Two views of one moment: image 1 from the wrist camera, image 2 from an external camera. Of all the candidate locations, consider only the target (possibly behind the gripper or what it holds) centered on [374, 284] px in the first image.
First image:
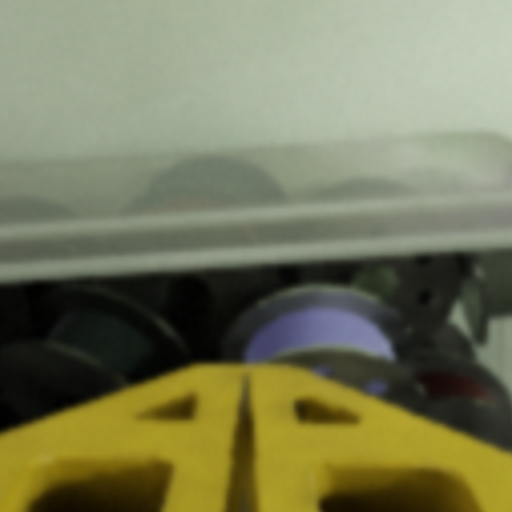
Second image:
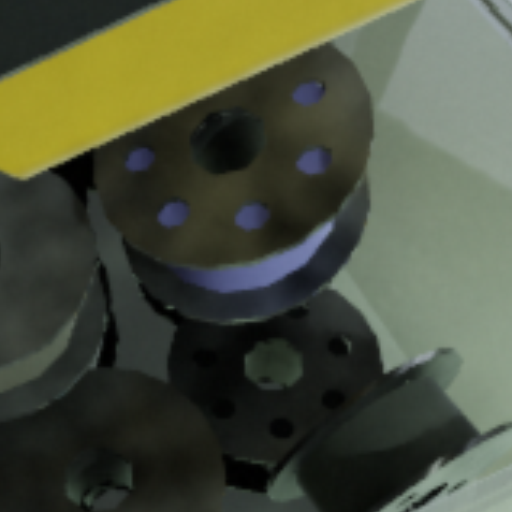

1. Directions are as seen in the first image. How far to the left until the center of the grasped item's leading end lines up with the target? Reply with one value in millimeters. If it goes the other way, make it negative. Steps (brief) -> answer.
Leading end at (317, 357), target at (374, 284)
Gap along the axis ≈ 13.6 mm
Pushed straight on, it lands at (309, 290)
Its miss has a component of 65.7 px to the left
Scale that way ≈ 8.28 px/mm
Offset = 65.7 / 8.28 = 7.9 mm
Answer: -7.9
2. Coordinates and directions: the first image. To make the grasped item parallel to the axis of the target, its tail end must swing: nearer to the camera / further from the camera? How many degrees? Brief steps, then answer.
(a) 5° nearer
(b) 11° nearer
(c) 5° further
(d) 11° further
Leading end at (317, 357)
10 mm back along its center line: (324, 432)
If it were straight, that would be at (325, 417)
The difference has a component of 15.5 px further from the camera
At about 8.18 px/mm, that's 15.5 / 8.18 = 1.9 mm
Its tail end leans asin(1.9 / 10) = 11° that way, so its leading end points nearer to the camera
Answer: b
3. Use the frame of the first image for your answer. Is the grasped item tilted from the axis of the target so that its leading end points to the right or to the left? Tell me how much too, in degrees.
2° right
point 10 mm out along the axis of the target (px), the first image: (386, 331)
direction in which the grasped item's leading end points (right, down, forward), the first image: [0.00, -0.53, 0.85]
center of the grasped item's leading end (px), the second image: (241, 211)
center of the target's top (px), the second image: (274, 364)
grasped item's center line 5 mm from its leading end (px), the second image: (233, 173)
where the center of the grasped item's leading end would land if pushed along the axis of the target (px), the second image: (233, 303)
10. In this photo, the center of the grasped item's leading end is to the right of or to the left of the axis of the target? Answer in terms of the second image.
left
